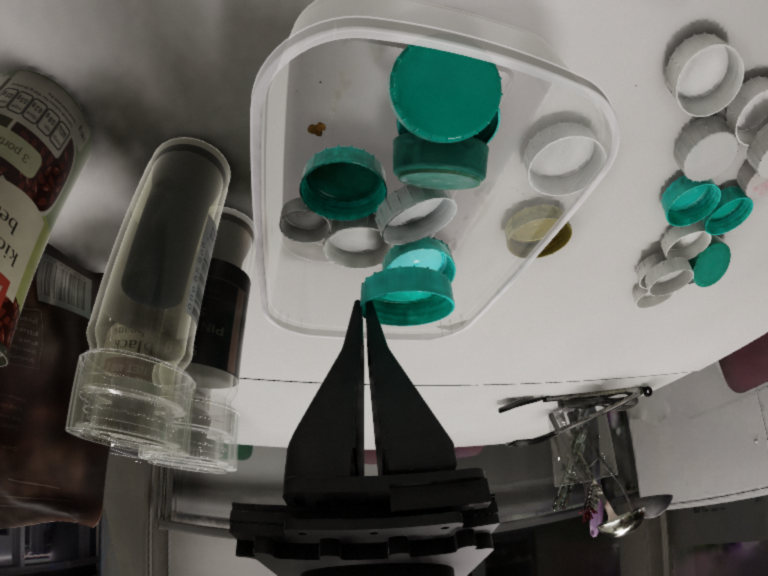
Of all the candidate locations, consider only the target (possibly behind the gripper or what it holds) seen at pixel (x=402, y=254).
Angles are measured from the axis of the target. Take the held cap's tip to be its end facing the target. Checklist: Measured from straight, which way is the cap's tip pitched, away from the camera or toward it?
The tip is pitched 5.1° toward the camera.
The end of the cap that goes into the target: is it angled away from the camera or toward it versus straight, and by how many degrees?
Toward the camera, 5.1°
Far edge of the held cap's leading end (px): [407, 302]
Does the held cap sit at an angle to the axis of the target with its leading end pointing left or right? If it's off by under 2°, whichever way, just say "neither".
neither
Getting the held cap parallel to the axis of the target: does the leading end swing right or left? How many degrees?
1.1° left
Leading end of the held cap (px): [406, 285]
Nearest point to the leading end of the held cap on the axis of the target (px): [402, 265]
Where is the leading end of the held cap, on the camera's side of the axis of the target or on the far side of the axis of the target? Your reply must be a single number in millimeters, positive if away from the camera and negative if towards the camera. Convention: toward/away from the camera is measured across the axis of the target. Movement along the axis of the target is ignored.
16.1
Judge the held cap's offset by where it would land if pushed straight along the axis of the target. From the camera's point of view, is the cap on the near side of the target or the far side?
The far side.
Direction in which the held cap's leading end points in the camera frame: [-0.02, -0.91, 0.41]
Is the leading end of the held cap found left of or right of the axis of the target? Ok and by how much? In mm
0.8 mm right
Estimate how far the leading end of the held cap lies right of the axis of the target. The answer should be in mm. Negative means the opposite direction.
0.8
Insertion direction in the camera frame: [-0.03, -0.87, 0.49]
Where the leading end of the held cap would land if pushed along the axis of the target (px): [405, 275]
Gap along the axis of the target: 5.2 mm
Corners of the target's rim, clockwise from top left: [259, 24], [644, 118], [452, 342], [270, 332]
